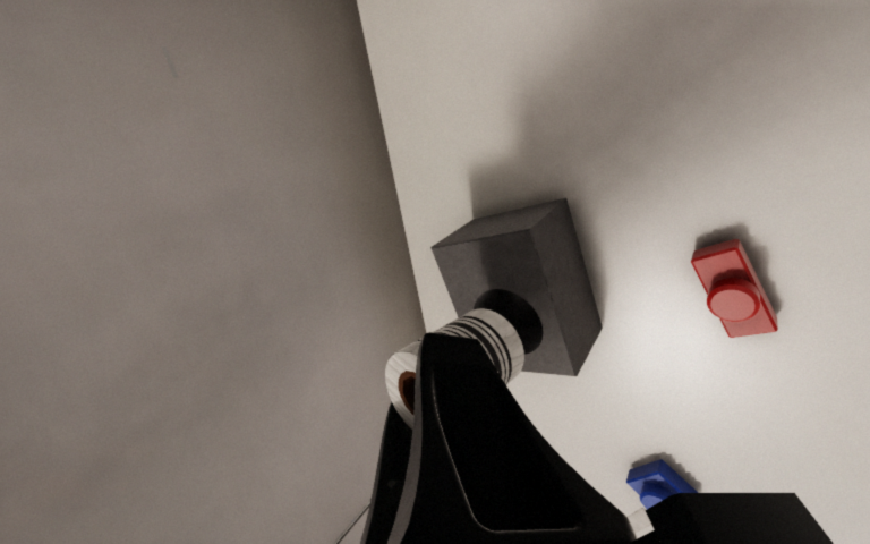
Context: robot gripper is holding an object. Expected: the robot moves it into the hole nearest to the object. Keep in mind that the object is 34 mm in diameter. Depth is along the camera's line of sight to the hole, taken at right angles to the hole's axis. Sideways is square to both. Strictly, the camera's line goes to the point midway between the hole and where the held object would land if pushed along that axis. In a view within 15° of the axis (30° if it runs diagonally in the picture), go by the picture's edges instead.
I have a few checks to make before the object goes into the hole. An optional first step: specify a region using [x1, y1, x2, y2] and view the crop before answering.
[430, 240, 610, 420]
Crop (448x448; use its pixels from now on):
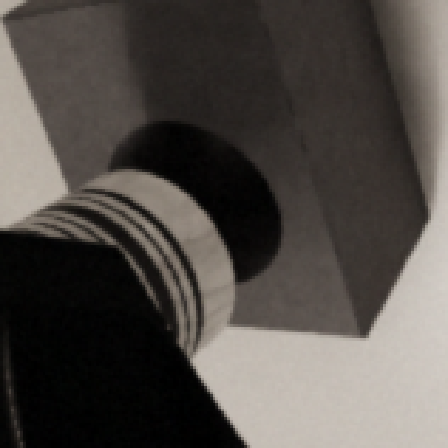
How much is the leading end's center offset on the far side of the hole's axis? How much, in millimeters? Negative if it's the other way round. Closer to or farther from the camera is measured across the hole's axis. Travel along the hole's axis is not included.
-9.7
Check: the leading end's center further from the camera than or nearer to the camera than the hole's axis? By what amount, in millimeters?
nearer, 9.7 mm
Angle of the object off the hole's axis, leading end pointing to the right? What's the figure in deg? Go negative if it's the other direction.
10
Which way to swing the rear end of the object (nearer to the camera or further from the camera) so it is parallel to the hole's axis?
further
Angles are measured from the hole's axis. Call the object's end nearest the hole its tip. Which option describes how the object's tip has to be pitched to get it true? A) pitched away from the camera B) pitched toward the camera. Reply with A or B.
B
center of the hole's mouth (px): (190, 205)
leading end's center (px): (148, 260)
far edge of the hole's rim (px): (148, 253)
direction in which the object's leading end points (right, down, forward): [0.67, -0.26, 0.70]
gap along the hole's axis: 27.7 mm
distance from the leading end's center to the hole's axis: 9.8 mm
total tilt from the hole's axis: 11°
